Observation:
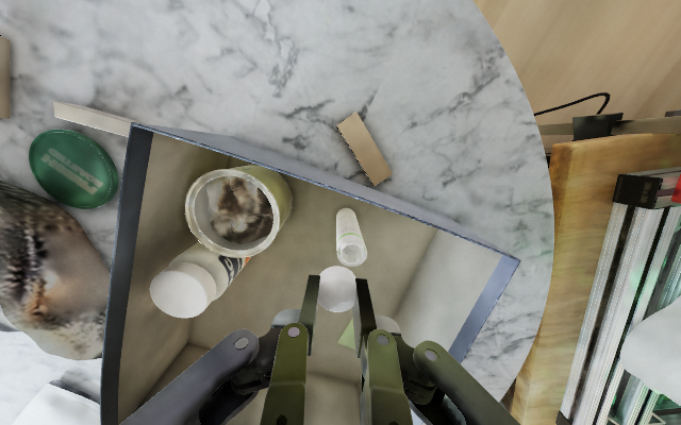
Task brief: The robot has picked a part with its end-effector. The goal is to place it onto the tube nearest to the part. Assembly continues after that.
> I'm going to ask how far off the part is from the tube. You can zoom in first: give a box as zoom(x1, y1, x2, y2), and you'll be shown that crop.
zoom(290, 240, 400, 350)
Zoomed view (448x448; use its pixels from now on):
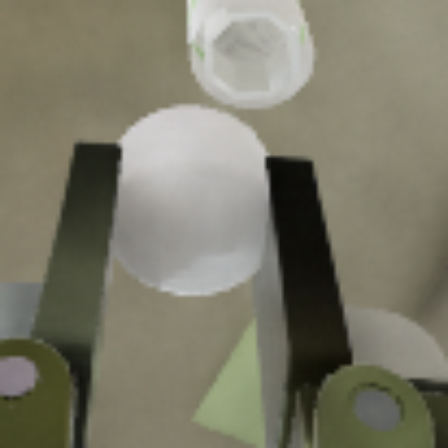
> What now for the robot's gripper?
Move the part 12 mm right and 2 mm to the near side. Then guide it straight on.
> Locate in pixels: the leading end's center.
x=190, y=172
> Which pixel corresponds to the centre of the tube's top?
x=252, y=56
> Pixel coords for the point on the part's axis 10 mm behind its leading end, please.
x=191, y=213
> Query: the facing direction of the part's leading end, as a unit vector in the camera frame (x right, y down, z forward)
[-0.03, -0.27, 0.96]
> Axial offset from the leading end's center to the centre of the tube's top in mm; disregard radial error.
32 mm
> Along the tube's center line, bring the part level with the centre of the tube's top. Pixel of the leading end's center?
x=190, y=71
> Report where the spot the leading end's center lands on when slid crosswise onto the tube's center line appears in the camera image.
x=266, y=154
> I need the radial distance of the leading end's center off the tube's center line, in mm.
12 mm
